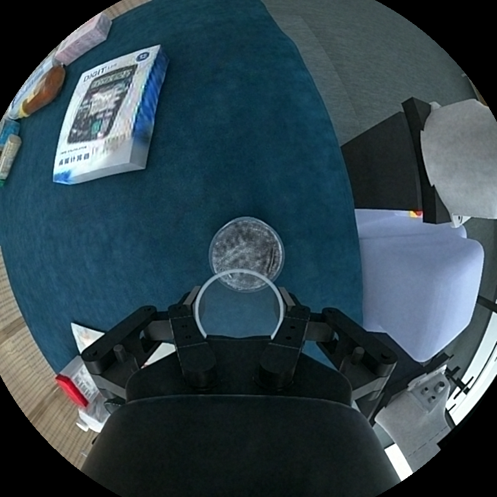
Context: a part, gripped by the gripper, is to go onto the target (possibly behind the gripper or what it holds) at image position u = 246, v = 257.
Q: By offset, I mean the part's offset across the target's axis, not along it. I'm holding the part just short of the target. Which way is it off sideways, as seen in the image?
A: Left.
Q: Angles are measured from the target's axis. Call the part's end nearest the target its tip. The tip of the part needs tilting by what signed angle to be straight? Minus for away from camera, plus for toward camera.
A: +14.7°
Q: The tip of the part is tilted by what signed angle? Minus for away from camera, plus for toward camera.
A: -14.7°
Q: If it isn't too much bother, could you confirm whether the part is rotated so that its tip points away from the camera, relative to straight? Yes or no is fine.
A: Yes
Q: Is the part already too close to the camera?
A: No
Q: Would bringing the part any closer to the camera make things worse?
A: No
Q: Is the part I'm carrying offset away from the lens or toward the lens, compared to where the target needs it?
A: It's offset away from the lens.
